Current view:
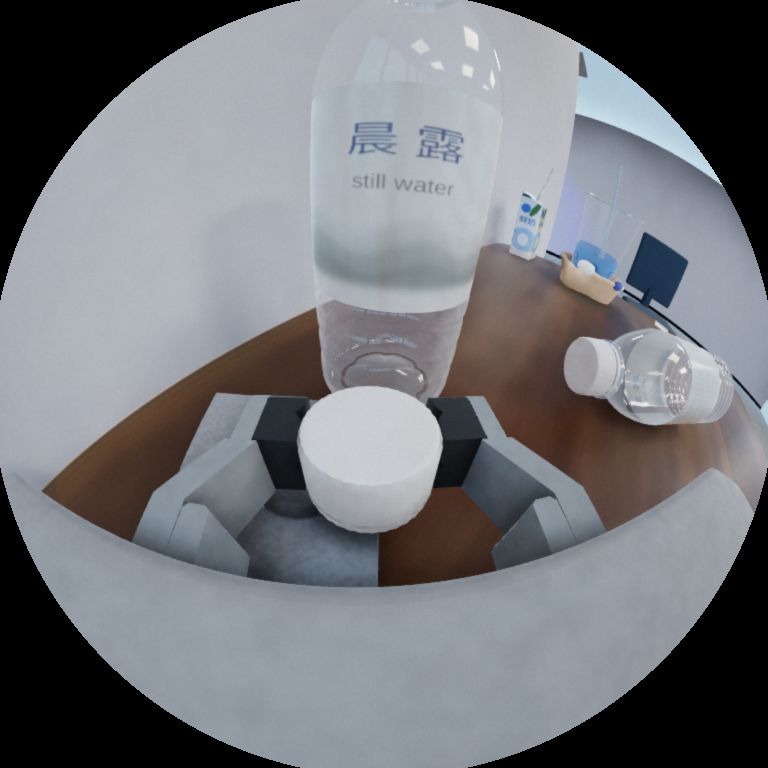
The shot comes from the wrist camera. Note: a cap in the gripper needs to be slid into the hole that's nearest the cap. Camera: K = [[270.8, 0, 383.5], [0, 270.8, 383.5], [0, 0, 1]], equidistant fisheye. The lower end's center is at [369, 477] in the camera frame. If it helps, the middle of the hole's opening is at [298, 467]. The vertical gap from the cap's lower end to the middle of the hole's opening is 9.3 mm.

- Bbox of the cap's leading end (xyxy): [307, 434, 430, 534]
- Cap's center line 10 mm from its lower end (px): [369, 452]
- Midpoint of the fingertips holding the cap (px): [368, 413]
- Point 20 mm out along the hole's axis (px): [282, 427]
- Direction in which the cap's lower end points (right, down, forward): [-0.05, 0.82, 0.57]
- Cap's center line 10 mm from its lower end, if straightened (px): [369, 458]
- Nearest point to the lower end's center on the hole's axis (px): [291, 451]

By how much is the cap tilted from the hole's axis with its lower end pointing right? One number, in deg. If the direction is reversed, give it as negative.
-2

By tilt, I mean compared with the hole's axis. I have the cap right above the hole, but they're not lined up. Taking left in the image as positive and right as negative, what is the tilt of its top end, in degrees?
-2°

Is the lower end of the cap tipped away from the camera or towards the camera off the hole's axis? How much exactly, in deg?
10 deg towards

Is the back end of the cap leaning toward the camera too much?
No

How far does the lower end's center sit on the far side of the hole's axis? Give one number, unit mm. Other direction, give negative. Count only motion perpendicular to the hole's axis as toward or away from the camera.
-13
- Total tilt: 10 deg
